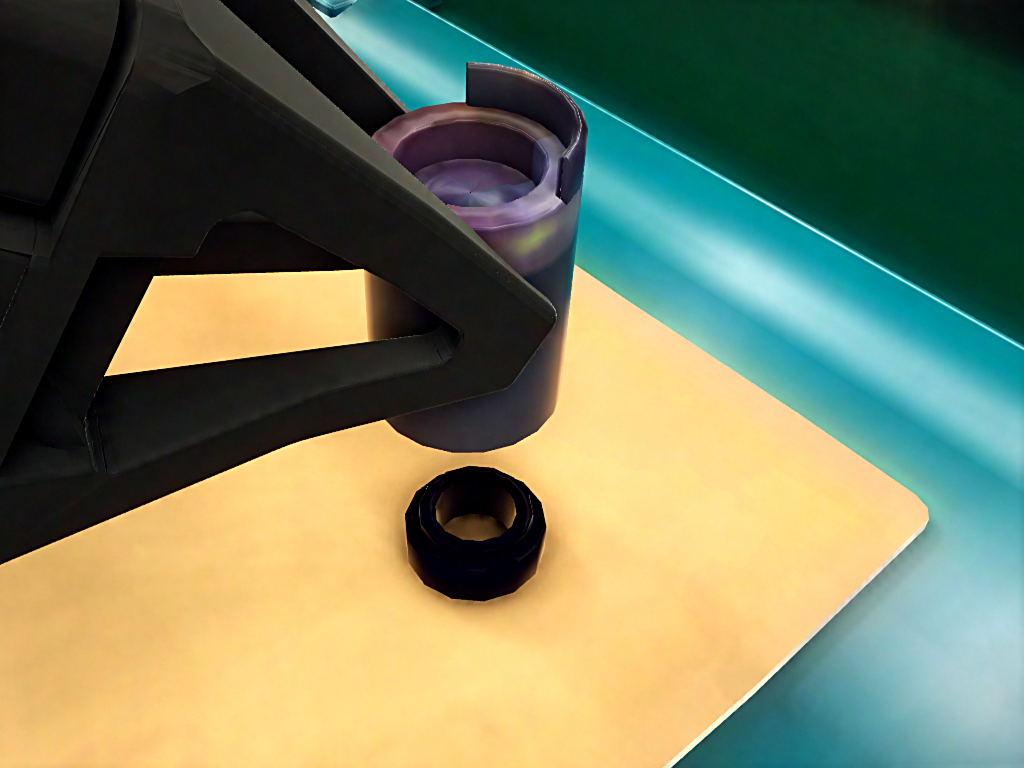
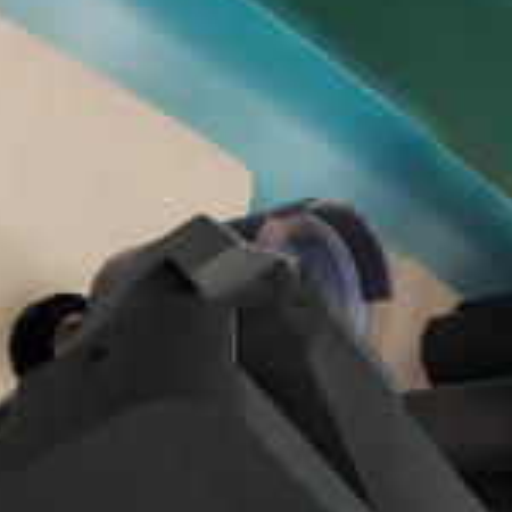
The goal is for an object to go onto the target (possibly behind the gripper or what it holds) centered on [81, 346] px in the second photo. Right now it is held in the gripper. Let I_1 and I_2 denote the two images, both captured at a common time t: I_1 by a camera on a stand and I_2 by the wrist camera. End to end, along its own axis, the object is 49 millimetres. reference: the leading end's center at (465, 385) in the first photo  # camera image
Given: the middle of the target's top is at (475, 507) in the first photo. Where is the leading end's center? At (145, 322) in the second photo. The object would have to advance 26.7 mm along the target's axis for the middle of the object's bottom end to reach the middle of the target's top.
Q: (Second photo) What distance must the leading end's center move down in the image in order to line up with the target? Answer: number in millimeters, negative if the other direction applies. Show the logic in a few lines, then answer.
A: Leading end at (145, 322), target at (81, 346)
Gap along the axis ≈ 26.7 mm
Pushed straight on, it lands at (68, 337)
Its miss has a component of 10.8 px up in the image
Scale that way ≈ 4.53 px/mm
Offset = 10.8 / 4.53 = 2.4 mm
So: 2.4
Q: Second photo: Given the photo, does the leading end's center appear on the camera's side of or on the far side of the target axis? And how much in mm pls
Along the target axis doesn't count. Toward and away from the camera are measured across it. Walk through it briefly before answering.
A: The second photo: leading end at (145, 322), target at (81, 346)
The first photo: leading end at (465, 385), target at (475, 507)
Let g be the gap along the axis, d the offset away from the second photo's camera, and s the offset downward in the second photo
s ≈ -2.4 mm
In the second photo it looks 13.3 mm out along the axis: 0.59 g + 0.81 d + 0.01 s = 13.3
In the first photo it looks 19.5 mm out along the axis: 0.64 g - 0.25 d - 0.73 s = 19.5
Solving: g = 26.6 mm, d = -2.9 mm
So: 2.9 mm to the camera's side
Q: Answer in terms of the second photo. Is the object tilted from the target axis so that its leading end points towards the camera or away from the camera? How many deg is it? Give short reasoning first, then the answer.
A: If it were straight, the object would be seen about 40° from end-on
It's seen about 41° from end-on
Its back end leans 41 - 40 = 1° away from the camera, so its leading end points towards the camera
So: 1° towards
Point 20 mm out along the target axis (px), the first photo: (477, 428)
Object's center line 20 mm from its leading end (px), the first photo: (468, 290)
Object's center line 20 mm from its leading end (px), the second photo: (215, 309)
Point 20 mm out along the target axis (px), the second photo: (137, 336)
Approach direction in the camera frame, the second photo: [-0.62, 0.24, 0.74]
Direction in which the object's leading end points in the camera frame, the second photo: [-0.64, 0.23, 0.74]
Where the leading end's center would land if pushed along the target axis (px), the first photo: (464, 493)
